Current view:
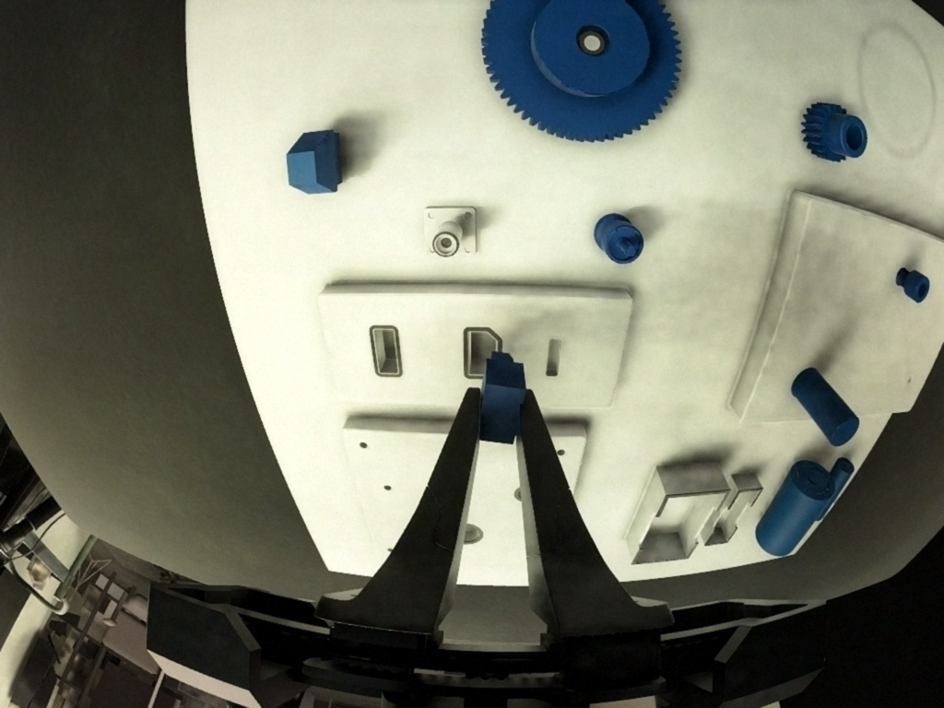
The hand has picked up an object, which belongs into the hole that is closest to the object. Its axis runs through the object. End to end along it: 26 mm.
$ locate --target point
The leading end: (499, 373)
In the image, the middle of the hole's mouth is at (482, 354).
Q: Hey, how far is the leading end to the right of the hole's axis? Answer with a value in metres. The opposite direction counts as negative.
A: +0.0062

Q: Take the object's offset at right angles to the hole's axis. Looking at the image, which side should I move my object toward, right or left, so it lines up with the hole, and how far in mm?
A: Left, 6.2 mm

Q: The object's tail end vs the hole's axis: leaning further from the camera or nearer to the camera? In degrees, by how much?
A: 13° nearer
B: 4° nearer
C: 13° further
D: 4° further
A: B

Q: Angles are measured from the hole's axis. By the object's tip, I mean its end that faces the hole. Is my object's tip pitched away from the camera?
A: Yes.

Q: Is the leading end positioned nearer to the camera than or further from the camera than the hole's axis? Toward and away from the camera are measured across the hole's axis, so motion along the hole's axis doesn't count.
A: further
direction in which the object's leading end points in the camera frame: [0.05, -0.46, 0.89]

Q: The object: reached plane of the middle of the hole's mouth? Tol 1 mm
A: no
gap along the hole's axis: 0.0102 m
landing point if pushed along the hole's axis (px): (499, 357)
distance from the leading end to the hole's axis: 0.0064 m
